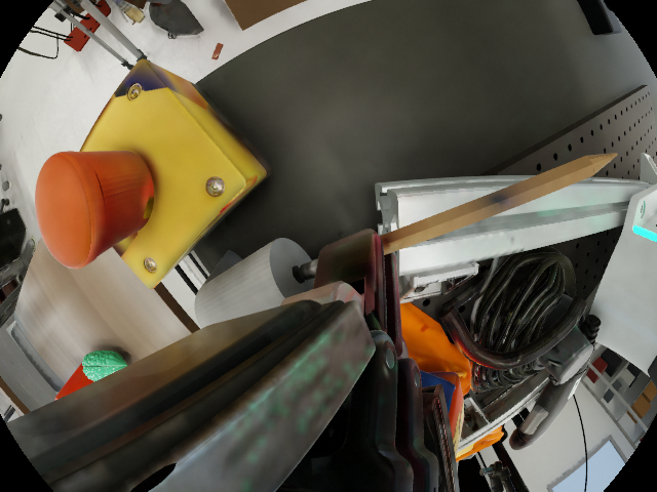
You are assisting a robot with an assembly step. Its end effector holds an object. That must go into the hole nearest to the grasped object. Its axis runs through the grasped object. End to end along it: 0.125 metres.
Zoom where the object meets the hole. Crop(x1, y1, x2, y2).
crop(250, 220, 360, 330)
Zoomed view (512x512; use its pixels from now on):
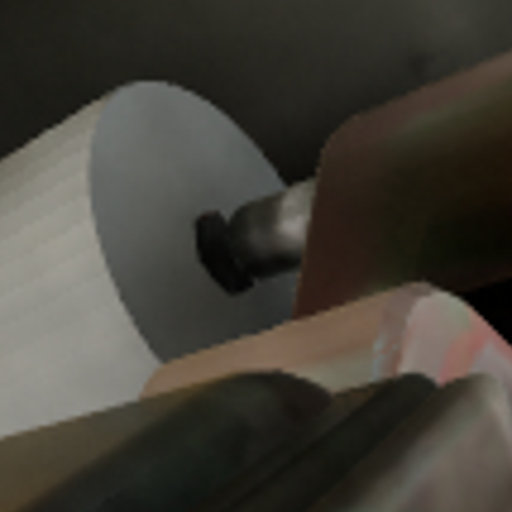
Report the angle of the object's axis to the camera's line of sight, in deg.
54°
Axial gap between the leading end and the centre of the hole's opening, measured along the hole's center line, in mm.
1 mm
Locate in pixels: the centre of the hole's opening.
(223, 253)
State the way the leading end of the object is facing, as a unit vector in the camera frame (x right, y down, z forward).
[-0.81, 0.32, 0.48]
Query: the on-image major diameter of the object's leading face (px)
80 px
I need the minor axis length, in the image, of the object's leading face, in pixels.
47 px
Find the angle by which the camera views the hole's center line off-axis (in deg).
59°
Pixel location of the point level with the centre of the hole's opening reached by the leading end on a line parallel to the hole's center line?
(235, 251)
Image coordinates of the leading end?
(249, 244)
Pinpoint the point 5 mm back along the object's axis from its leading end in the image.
(295, 228)
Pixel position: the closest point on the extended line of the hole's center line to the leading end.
(237, 246)
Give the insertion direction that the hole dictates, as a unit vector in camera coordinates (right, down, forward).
[-0.82, 0.44, 0.37]
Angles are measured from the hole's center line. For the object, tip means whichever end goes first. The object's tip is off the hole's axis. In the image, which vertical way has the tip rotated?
Up
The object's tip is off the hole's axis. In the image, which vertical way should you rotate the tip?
Down
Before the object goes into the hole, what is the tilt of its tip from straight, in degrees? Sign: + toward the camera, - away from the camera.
-7°
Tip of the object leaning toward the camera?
No
